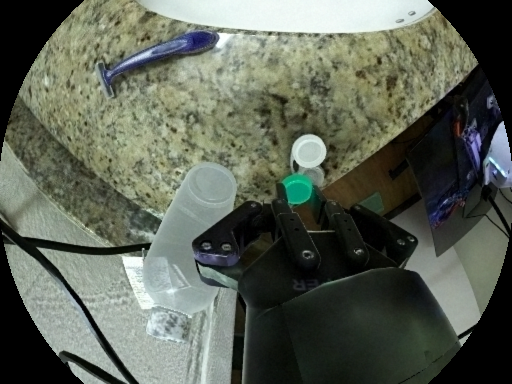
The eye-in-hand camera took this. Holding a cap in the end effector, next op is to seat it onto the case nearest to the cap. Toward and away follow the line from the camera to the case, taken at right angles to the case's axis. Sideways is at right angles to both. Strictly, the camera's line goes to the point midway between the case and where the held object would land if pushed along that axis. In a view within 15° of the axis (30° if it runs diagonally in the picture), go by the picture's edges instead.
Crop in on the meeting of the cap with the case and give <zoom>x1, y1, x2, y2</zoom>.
<zoom>240, 120, 350, 230</zoom>
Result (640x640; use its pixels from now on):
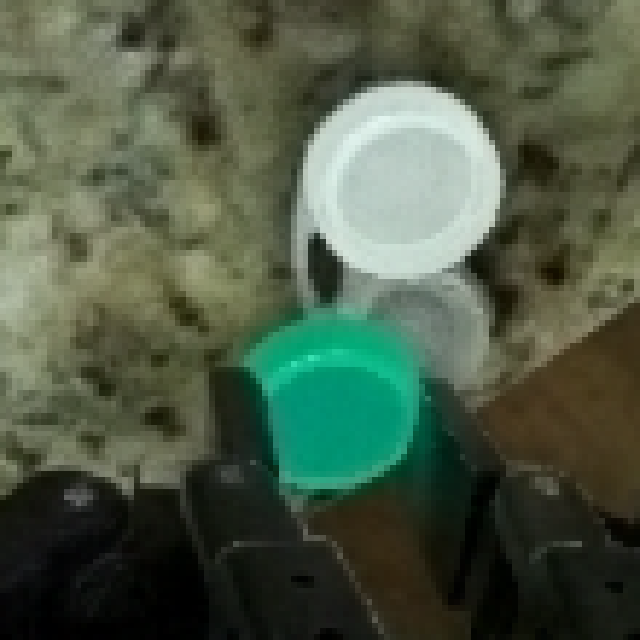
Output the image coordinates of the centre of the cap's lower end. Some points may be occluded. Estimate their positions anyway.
(326, 391)
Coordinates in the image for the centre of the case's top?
(414, 349)
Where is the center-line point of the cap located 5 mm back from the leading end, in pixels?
(330, 410)
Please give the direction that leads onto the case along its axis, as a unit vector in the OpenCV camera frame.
[0.02, -0.65, 0.76]
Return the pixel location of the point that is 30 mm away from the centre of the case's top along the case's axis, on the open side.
(455, 468)
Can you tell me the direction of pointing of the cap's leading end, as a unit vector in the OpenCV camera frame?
[0.04, -0.66, 0.75]
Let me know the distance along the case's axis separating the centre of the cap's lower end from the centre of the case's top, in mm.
9.2
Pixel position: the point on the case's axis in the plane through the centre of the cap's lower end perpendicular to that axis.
(425, 382)
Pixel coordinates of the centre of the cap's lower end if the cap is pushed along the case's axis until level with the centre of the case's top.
(318, 357)
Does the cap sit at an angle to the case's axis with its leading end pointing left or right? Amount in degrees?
1° right
